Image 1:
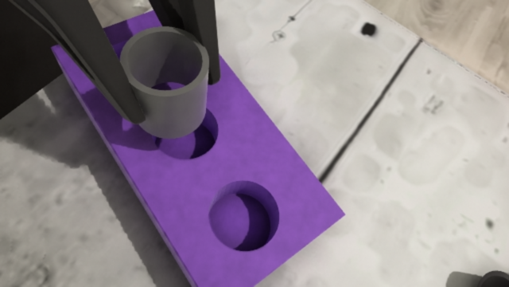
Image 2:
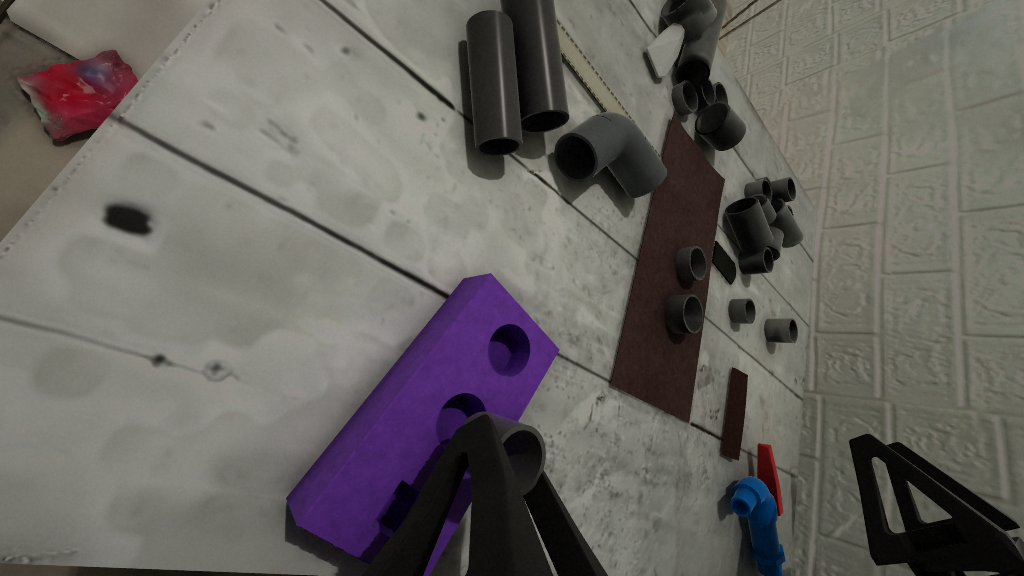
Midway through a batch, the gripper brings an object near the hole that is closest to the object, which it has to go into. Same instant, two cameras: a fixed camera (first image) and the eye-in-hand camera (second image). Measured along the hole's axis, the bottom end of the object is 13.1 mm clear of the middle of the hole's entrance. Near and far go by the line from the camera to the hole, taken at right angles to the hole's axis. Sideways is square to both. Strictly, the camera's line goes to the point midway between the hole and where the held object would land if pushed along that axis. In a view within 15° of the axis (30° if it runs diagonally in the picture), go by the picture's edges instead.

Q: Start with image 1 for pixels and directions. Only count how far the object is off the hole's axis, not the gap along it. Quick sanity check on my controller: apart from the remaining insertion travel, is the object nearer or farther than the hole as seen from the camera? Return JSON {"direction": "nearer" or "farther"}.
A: {"direction": "farther"}
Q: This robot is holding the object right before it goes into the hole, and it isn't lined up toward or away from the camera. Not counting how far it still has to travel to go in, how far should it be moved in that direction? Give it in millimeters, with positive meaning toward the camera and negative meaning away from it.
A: +1.3 mm
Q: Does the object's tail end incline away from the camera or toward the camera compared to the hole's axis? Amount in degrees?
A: 0 degrees
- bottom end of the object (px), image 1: (170, 107)
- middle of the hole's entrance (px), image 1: (185, 129)
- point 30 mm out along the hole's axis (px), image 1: (184, 79)
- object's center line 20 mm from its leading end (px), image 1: (166, 68)
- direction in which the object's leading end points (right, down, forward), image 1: [-0.16, 0.43, 0.89]
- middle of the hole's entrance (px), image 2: (462, 422)
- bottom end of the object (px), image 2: (480, 442)
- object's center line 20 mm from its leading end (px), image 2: (512, 457)
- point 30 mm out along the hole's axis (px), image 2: (505, 440)
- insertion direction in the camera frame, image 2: [-0.60, 0.08, 0.80]
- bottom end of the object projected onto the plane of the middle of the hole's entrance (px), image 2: (463, 434)
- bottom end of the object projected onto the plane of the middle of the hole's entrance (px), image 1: (171, 126)
